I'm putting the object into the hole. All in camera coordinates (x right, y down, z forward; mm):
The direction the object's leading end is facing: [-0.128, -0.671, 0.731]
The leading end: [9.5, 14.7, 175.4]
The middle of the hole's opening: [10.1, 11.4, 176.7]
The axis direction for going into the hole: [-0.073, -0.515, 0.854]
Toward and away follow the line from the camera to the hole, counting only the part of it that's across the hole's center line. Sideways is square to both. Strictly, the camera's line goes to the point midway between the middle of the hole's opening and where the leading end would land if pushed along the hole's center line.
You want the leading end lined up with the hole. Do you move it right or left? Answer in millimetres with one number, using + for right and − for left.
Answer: 1.1
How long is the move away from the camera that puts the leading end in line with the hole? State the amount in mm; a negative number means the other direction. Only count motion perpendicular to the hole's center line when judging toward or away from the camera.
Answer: -1.9
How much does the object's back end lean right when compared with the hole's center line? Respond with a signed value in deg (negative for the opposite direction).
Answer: 1
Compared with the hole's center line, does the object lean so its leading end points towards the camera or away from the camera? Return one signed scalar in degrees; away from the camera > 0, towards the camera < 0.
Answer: -12
